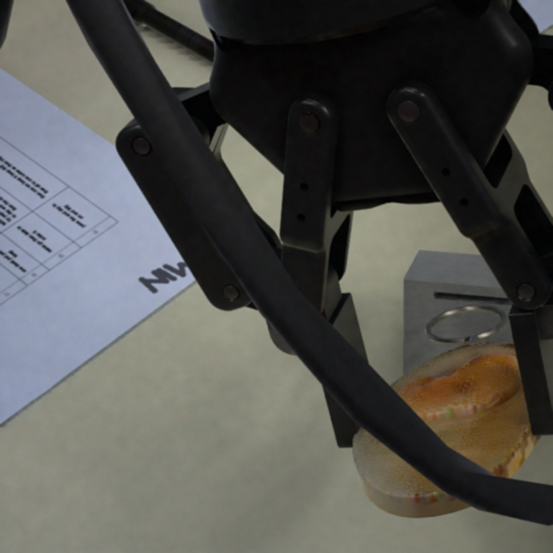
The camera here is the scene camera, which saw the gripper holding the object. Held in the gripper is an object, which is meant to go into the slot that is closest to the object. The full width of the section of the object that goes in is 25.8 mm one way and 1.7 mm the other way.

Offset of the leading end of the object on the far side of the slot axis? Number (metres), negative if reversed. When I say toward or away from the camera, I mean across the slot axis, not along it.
-0.0034
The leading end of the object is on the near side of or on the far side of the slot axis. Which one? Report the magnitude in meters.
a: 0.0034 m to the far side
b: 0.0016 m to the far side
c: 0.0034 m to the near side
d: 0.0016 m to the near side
c
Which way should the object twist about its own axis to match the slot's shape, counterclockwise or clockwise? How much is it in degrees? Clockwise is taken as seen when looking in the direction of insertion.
Clockwise, 11°
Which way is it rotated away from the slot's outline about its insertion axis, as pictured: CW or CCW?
CCW
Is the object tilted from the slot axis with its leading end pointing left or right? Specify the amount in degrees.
Left, 1°
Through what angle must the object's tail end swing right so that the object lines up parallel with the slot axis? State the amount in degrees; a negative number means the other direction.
-1
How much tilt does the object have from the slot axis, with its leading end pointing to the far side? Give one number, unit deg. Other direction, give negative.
-1
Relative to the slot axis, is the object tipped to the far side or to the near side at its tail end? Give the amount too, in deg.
Far side, 1°
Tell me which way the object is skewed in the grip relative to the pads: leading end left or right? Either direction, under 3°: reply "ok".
Left
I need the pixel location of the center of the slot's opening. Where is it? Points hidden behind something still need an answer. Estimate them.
(473, 298)
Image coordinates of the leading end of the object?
(472, 306)
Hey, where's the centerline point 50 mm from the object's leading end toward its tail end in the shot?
(444, 378)
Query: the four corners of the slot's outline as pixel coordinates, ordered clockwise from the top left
(433, 291), (514, 298), (513, 305), (433, 298)
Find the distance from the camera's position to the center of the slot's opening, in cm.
56.4 cm
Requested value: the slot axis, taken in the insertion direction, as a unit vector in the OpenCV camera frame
[0.27, -0.38, 0.88]
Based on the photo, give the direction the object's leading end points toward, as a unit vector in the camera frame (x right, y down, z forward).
[0.26, -0.40, 0.88]
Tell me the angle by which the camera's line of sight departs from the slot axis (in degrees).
25°
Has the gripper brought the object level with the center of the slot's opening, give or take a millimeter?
No
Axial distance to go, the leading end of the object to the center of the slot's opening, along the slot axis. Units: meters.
0.0131 m
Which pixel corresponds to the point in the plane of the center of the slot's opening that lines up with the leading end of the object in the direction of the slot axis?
(479, 290)
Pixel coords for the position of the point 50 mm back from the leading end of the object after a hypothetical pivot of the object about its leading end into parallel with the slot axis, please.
(443, 374)
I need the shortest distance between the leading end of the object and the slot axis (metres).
0.0035 m
